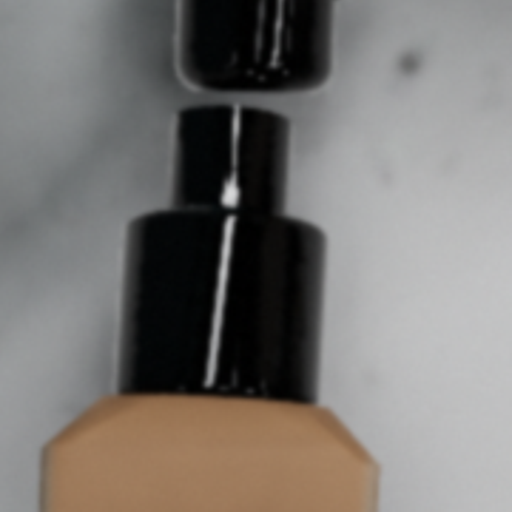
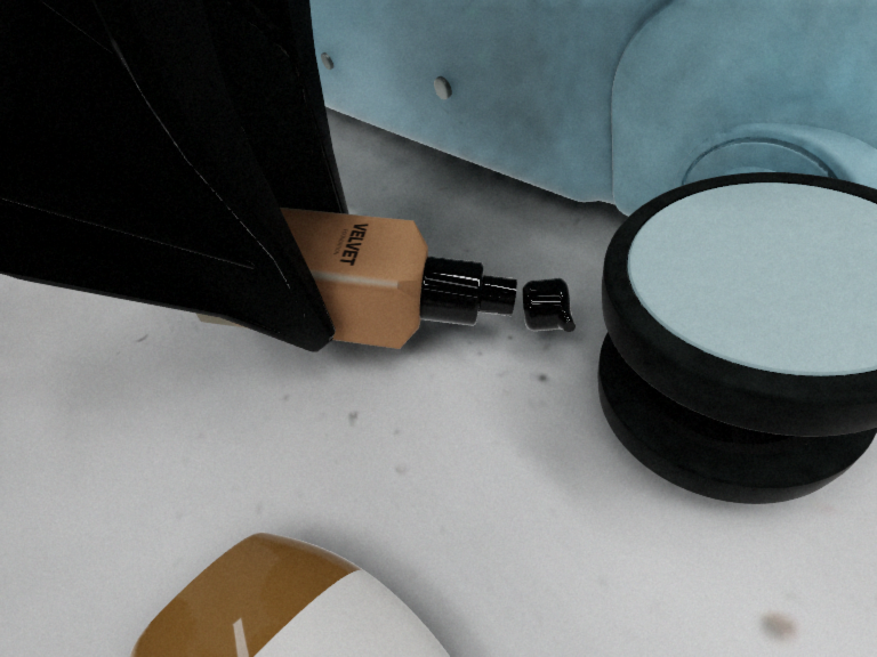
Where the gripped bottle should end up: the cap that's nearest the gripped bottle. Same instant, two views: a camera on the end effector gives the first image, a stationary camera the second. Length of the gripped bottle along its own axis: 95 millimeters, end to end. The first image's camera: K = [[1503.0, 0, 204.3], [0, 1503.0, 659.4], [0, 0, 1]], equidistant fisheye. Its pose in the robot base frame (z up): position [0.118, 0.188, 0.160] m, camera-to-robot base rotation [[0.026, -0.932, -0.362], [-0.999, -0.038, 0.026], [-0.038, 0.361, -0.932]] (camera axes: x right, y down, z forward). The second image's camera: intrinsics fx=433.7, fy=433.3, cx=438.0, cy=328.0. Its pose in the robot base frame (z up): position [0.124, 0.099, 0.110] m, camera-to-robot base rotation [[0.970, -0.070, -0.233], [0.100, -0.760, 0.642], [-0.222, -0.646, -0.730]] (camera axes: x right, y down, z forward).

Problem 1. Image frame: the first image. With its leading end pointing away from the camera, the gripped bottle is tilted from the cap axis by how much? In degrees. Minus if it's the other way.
16
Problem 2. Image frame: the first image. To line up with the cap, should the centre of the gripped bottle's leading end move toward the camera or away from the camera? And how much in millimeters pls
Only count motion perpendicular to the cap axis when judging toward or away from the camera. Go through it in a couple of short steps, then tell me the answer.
The first image: leading end at (232, 121), cap at (253, 91)
The second image: leading end at (513, 297), cap at (524, 306)
Let g be the gap along the axis, d the offset away from the first image's camera, and s the offset to the right in the first image
s ≈ -1.9 mm
In the first image it looks 2.9 mm out along the axis: 1.0 g = 2.9
In the second image it looks -2.9 mm across the axis (down is positive): 0.68 d + 0.74 s = -2.9
Solving: g = 2.9 mm, d = -2.2 mm
Answer: away, 2.2 mm
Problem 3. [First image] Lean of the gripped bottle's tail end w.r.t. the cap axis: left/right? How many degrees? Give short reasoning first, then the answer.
Leading end at (232, 121)
30 mm back along its center line: (215, 437)
If it were straight, that would be at (223, 430)
The difference has a component of 7.1 px left
At about 10.58 px/mm, that's 7.1 / 10.58 = 0.7 mm
Its tail end leans asin(0.7 / 30) = 1° that way, so its leading end points right
Answer: left, 1 degree
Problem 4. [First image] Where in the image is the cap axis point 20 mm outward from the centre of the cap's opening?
(247, 296)
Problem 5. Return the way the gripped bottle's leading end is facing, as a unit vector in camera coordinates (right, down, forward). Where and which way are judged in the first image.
[0.05, -0.99, -0.10]
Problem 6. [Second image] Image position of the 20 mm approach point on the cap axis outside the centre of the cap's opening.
(458, 312)
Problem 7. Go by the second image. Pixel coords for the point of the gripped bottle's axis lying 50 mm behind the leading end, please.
(347, 277)
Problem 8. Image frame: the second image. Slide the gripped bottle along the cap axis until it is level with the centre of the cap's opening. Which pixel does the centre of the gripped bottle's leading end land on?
(523, 296)
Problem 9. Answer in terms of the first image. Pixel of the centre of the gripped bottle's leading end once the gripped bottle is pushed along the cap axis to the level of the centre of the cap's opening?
(233, 90)
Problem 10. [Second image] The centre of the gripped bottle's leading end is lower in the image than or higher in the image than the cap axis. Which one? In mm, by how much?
higher, 2.9 mm
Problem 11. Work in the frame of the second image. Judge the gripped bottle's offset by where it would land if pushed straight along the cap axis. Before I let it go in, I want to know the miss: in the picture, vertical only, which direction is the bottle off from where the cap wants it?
Up
